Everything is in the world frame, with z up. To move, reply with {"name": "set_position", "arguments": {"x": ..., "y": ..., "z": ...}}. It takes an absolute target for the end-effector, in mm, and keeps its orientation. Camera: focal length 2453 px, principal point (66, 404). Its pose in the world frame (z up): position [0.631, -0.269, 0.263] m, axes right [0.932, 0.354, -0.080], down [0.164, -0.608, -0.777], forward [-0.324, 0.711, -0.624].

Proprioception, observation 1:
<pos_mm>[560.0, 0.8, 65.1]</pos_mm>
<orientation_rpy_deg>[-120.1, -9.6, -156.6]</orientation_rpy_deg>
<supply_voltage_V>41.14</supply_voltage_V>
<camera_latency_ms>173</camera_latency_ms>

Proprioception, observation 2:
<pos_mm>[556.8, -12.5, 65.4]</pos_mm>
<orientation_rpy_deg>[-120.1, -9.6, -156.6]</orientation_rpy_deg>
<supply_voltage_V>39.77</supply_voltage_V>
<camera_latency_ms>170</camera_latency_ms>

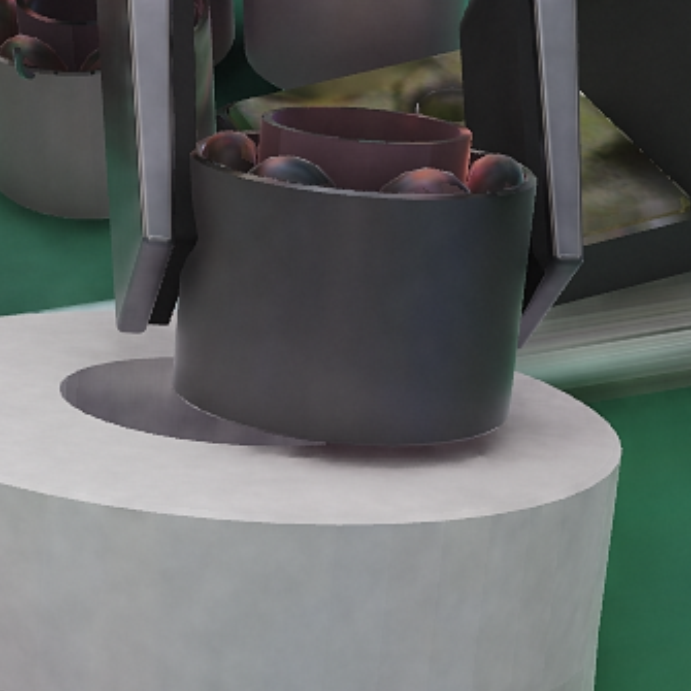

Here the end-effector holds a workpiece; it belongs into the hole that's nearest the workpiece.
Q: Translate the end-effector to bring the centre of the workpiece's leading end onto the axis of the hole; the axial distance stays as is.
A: {"name": "set_position", "arguments": {"x": 541.2, "y": -12.5, "z": 65.2}}
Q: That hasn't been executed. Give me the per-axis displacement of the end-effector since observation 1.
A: [-3.2, -13.3, 0.3]
